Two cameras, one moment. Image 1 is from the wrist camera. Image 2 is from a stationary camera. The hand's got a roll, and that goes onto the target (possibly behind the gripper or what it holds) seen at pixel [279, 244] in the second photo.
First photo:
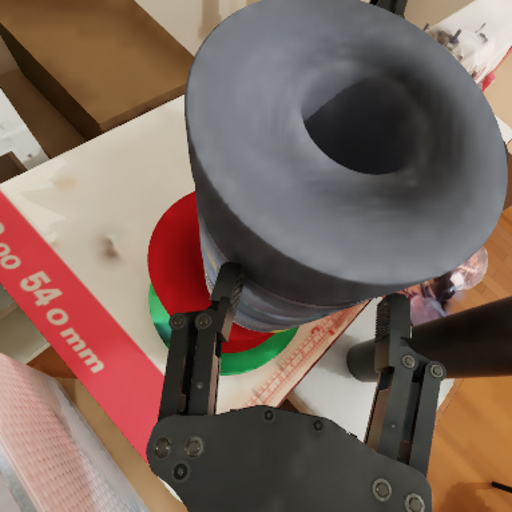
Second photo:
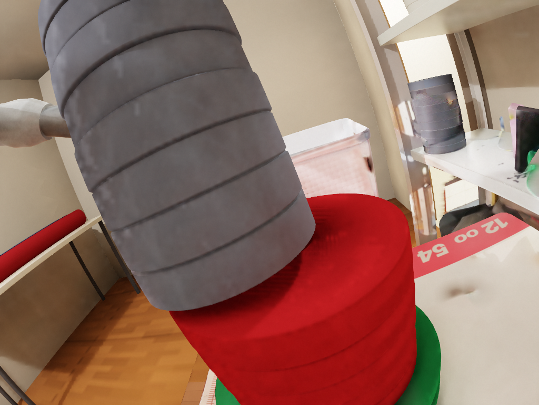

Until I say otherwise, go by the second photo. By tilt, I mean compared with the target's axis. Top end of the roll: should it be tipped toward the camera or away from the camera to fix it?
toward
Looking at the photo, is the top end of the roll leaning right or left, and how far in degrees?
Left, 2°
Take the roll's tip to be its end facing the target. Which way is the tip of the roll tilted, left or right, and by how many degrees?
Right, 2 degrees
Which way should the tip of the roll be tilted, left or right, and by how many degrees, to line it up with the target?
Left, 2 degrees
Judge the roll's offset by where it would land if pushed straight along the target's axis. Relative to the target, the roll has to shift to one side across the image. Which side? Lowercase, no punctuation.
right
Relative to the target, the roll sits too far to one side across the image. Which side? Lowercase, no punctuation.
left
